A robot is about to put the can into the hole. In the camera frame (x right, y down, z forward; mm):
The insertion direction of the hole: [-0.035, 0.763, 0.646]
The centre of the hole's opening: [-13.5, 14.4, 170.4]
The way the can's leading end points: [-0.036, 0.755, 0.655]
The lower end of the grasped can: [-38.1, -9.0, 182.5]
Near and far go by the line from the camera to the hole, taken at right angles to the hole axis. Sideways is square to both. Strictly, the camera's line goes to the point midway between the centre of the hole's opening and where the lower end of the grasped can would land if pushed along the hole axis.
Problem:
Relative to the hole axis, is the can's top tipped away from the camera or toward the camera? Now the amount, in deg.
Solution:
toward, 1°
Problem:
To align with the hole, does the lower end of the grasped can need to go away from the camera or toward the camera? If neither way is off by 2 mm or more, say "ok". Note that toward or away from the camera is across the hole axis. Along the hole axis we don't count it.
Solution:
toward
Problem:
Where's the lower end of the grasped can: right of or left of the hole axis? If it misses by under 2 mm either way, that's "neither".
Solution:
left
